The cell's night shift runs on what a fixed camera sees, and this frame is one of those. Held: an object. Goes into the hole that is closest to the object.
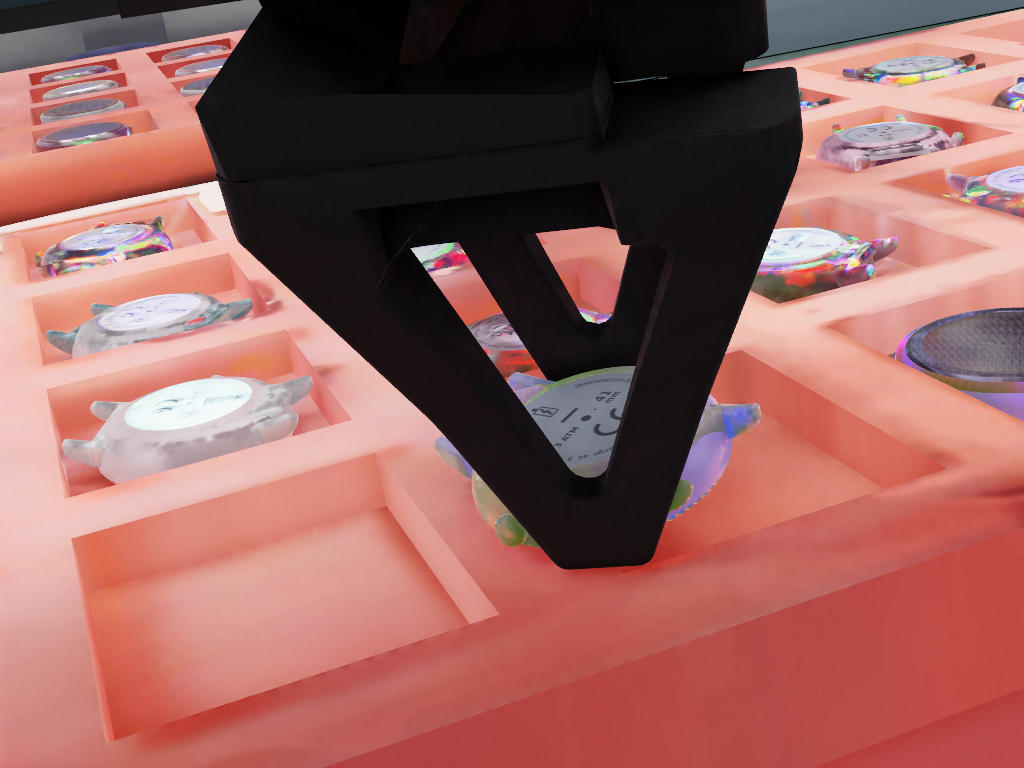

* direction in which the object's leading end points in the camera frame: [0.28, 0.85, 0.45]
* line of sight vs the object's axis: 58°
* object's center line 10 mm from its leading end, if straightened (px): (597, 419)
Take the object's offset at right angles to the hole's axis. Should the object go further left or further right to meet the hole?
right
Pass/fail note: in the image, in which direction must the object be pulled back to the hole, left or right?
Right
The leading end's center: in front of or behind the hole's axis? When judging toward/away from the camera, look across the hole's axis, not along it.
in front
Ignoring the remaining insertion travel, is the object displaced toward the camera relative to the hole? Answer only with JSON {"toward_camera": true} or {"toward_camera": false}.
{"toward_camera": true}
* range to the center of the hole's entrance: 24.6 cm
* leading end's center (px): (604, 474)
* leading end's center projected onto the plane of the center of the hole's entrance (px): (608, 500)
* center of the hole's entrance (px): (690, 444)
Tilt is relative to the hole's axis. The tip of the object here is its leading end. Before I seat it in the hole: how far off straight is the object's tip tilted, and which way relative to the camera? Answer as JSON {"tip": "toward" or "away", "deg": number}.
{"tip": "away", "deg": 7}
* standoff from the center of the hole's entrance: 0.5 cm
